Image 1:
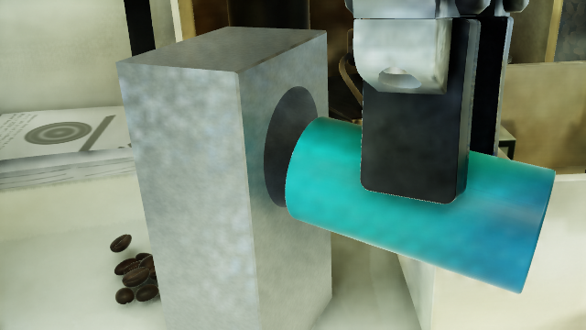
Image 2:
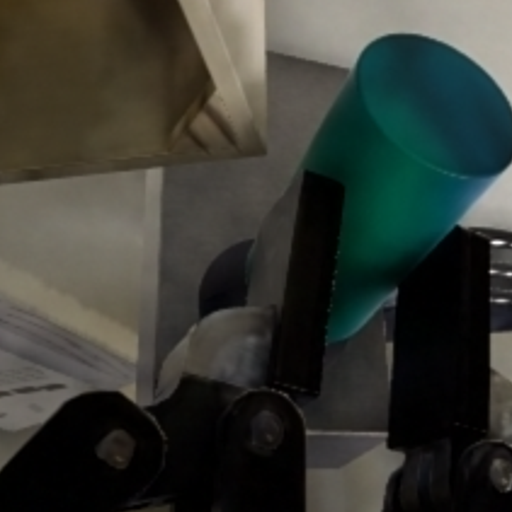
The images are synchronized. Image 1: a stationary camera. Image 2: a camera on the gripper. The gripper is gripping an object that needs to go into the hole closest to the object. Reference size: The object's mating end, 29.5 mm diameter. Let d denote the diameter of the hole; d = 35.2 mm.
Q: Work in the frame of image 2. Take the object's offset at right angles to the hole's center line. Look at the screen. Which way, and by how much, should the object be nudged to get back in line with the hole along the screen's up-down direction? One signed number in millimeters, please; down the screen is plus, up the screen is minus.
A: +3.5 mm

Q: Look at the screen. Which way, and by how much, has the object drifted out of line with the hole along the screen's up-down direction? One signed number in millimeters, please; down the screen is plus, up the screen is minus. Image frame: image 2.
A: -3.5 mm

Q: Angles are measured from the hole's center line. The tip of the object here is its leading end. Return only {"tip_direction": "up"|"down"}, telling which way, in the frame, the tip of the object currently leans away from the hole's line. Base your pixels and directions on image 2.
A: {"tip_direction": "down"}

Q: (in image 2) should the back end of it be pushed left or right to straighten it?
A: left

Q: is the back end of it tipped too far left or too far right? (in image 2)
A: right

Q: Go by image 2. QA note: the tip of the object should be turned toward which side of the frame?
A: Right

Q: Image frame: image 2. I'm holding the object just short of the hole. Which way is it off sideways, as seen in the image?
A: Right.

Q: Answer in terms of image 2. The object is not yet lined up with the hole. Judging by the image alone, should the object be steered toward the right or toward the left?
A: Toward the left
